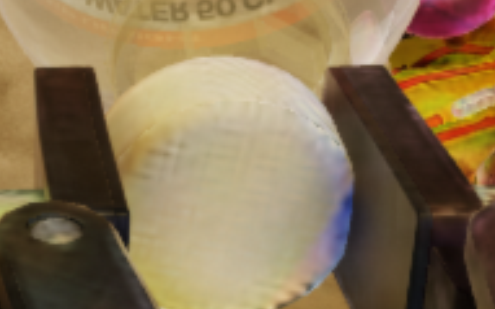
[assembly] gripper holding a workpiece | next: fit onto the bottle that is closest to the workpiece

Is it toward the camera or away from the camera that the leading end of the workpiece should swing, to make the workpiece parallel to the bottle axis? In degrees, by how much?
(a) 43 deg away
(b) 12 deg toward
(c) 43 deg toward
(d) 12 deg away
b
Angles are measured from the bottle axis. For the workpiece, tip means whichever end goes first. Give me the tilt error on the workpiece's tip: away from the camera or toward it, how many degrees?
Away from the camera, 12°
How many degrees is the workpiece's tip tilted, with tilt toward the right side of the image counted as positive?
-5°
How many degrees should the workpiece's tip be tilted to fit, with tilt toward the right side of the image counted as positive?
5°
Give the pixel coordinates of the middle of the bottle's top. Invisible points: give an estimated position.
(239, 126)
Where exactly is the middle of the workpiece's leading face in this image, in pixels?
(211, 169)
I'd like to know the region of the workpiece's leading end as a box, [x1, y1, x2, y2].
[84, 55, 339, 276]
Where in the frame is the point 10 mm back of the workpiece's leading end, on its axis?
(227, 216)
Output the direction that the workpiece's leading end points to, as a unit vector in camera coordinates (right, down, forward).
[0.00, -0.41, 0.91]
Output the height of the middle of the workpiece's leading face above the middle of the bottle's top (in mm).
6 mm
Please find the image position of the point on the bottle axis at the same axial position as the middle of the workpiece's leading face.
(246, 163)
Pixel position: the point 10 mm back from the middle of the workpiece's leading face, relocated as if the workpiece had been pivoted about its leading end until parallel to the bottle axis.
(221, 233)
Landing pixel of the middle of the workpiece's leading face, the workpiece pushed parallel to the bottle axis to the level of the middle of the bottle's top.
(206, 132)
